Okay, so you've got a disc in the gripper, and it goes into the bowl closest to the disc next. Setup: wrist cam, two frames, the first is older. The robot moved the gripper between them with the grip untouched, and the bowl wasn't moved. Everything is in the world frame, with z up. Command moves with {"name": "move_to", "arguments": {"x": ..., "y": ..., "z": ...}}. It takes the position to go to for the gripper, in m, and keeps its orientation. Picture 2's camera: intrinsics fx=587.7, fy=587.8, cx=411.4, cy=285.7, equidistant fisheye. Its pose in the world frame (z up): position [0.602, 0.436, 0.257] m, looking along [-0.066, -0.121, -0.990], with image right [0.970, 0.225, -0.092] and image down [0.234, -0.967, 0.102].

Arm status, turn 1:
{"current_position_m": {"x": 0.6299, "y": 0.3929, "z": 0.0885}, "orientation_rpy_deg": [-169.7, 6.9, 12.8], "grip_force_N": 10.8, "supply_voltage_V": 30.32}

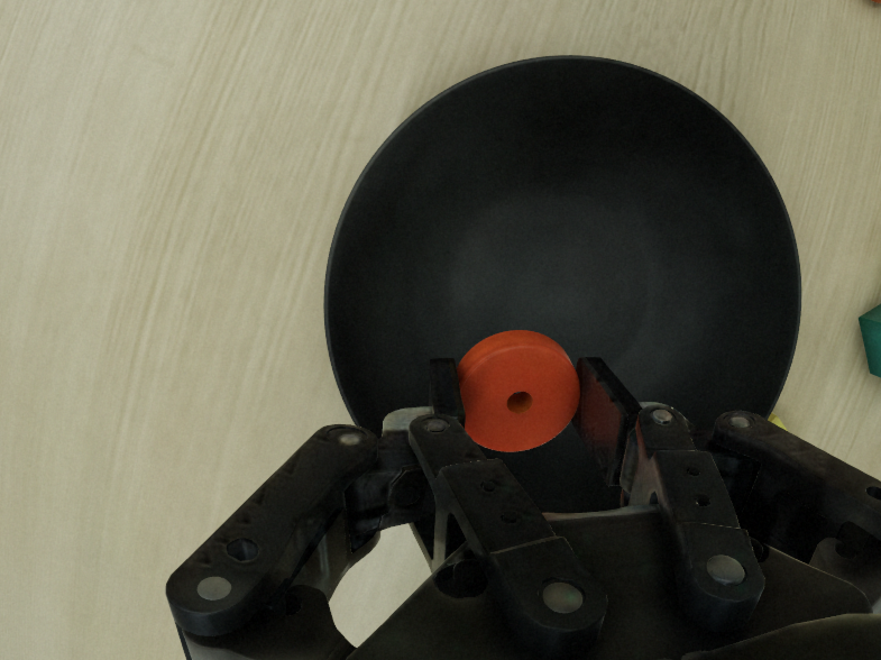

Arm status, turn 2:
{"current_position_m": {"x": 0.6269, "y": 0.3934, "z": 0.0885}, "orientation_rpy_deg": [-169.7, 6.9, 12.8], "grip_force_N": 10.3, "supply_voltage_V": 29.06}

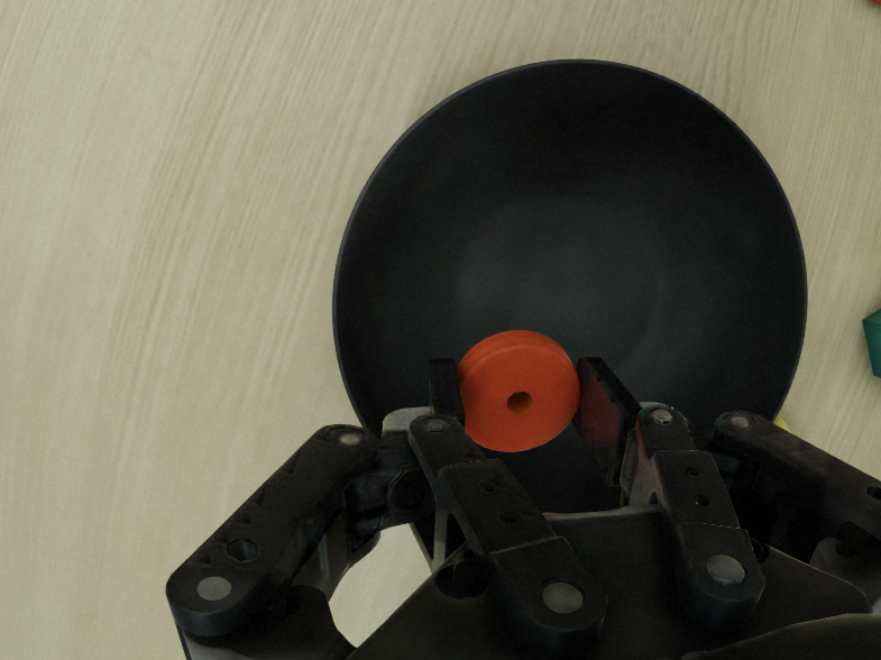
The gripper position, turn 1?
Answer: {"x": 0.6299, "y": 0.3929, "z": 0.0885}
